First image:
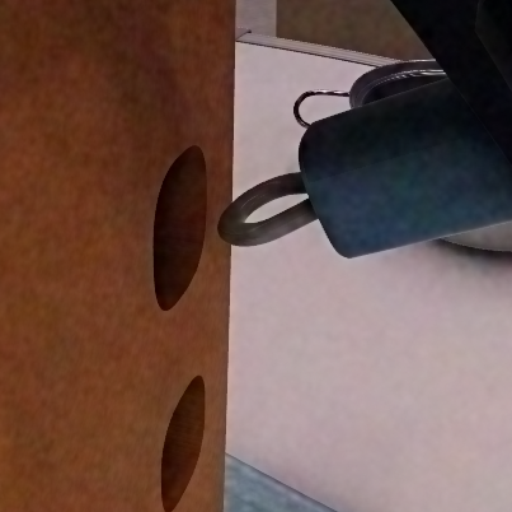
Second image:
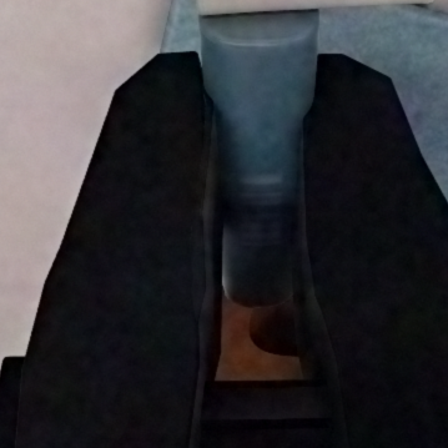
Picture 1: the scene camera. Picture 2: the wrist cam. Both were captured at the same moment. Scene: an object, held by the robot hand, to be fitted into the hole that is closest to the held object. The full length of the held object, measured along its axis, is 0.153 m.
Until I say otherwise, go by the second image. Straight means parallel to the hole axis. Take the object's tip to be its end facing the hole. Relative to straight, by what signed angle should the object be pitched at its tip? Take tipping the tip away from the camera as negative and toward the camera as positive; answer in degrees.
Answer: +26.0°

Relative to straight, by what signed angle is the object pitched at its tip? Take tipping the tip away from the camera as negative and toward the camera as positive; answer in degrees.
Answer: -26.0°

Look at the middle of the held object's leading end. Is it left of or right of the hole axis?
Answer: left

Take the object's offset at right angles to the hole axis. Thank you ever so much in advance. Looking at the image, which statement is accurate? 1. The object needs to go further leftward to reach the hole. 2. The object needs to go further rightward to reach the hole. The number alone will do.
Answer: 2

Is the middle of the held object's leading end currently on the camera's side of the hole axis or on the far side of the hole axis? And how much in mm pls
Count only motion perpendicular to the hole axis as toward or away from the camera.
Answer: 2 mm to the far side
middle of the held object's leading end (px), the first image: (221, 222)
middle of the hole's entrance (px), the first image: (182, 227)
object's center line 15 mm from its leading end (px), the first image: (347, 186)
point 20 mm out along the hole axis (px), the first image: (375, 260)
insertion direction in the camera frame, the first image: [-0.94, -0.19, 0.28]
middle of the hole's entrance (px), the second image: (291, 324)
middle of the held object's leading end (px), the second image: (259, 305)
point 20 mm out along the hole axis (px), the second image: (294, 228)
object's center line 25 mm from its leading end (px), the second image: (259, 229)
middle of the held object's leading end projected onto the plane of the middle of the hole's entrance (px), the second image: (259, 315)
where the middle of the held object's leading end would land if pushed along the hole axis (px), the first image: (201, 218)
